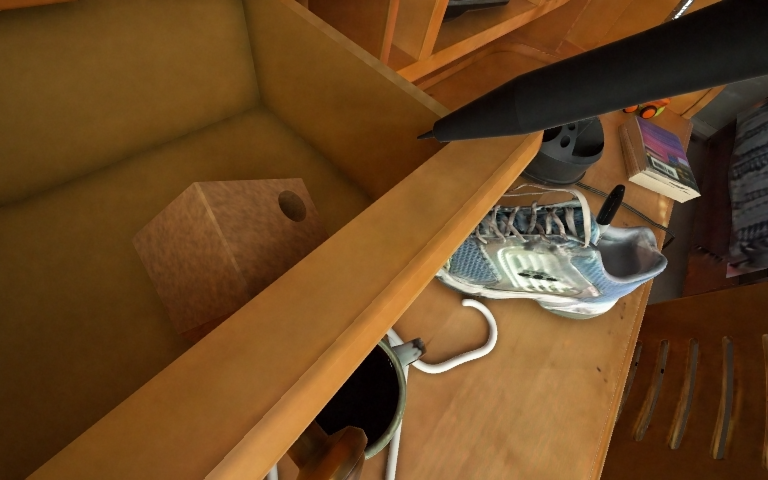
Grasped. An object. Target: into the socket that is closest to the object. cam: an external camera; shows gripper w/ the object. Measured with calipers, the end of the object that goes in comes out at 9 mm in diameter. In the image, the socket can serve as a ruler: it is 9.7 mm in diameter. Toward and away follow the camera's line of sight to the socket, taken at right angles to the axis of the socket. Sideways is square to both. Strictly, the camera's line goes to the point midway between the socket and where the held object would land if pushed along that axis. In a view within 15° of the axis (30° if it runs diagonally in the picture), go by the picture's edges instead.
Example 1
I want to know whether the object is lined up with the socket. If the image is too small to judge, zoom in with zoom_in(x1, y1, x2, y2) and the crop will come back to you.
zoom_in(220, 0, 640, 420)
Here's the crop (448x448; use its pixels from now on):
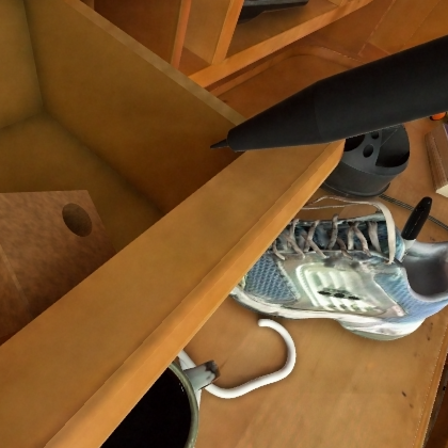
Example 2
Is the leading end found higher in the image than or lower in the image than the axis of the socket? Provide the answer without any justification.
lower
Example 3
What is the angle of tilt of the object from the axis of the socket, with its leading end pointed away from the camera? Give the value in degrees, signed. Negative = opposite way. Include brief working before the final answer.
If it were straight, the object would be seen about 78° from end-on
It's seen about 58° from end-on
Its tail end leans 78 - 58 = 20° towards the camera, so its leading end points away from the camera
So: 20
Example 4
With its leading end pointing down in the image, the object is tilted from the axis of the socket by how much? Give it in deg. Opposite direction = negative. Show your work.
Leading end at (210, 147)
30 mm back along its center line: (404, 83)
If it were straight, that would be at (386, 41)
The difference has a component of 41.8 px down in the image
At about 7.55 px/mm, that's 41.8 / 7.55 = 5.5 mm
Its tail end leans asin(5.5 / 30) = 11° that way, so its leading end points up in the image
So: -11
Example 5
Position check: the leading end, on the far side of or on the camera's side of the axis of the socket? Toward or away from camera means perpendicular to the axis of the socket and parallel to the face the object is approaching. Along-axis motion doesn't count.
camera's side
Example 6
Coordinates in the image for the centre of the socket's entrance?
(77, 219)
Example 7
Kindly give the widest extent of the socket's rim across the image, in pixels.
38 px
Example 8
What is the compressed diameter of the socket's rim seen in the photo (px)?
24 px
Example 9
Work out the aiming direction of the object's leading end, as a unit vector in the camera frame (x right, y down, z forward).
[-0.75, 0.03, 0.66]
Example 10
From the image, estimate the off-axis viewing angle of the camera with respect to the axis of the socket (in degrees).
50°
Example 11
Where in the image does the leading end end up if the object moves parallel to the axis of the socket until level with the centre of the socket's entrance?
(74, 229)
